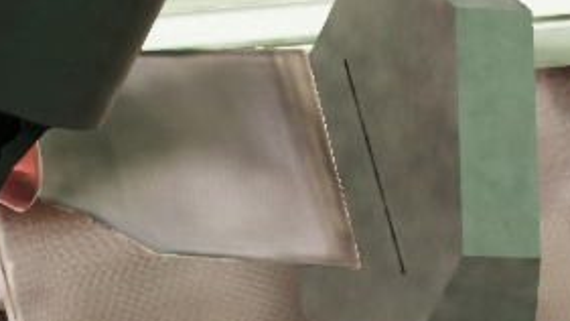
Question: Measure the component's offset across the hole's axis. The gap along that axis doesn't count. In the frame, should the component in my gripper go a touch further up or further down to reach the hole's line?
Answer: down

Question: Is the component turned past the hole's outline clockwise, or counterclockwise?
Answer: clockwise

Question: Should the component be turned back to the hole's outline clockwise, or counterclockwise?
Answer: counterclockwise
